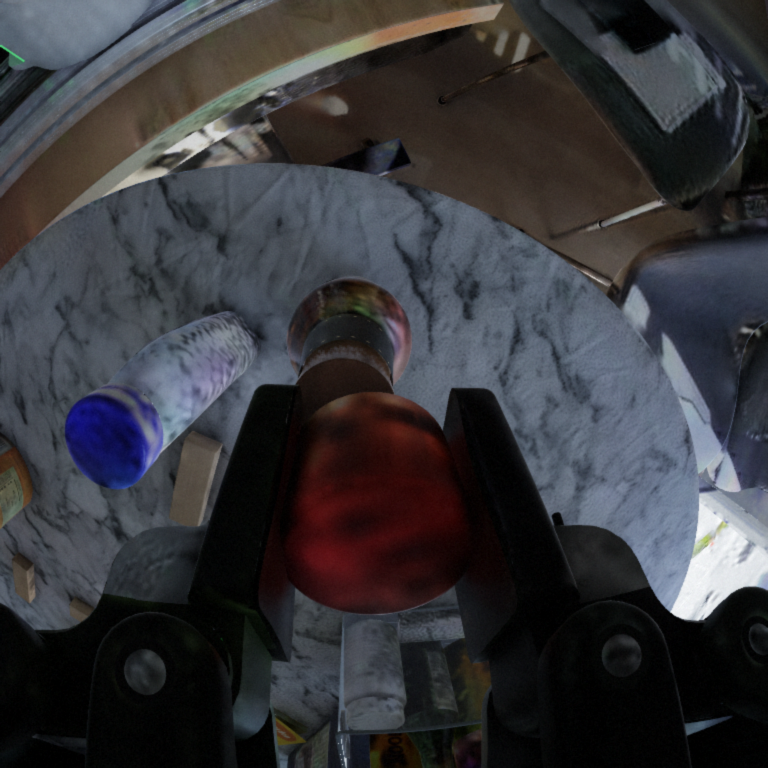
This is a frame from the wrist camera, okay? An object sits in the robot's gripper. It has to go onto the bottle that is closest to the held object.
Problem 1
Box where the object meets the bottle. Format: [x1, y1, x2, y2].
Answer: [160, 290, 530, 660]
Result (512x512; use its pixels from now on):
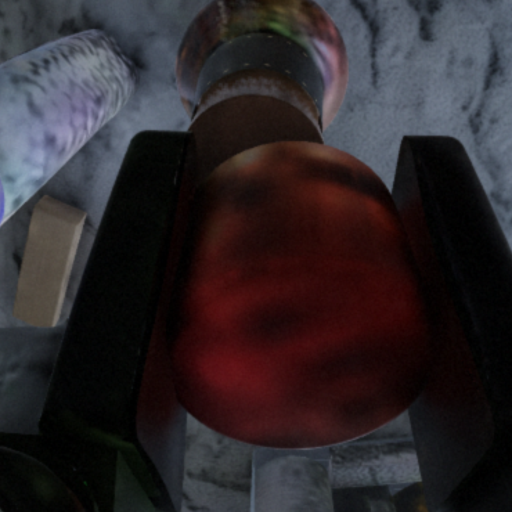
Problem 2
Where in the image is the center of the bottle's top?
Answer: (253, 168)
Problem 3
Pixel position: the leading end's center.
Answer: (291, 240)
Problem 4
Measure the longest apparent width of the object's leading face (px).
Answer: 216
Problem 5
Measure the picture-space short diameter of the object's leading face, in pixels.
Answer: 180
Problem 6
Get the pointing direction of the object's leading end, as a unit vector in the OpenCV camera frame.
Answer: [-0.08, -0.38, 0.92]
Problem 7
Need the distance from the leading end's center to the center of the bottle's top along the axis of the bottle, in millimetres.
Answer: 14.6
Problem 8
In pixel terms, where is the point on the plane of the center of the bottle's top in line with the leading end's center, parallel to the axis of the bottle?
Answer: (287, 192)
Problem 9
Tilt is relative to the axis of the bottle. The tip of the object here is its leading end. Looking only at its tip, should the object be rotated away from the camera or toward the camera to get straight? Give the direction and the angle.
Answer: Away from the camera, 6°
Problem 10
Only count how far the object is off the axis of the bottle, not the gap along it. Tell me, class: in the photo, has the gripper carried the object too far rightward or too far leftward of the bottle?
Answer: It has carried it too far rightward.
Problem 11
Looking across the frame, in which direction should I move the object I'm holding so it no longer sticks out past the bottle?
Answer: To the left.
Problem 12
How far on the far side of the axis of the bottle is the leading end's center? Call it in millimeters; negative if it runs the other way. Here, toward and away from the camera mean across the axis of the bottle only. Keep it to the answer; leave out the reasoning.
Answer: 3.7
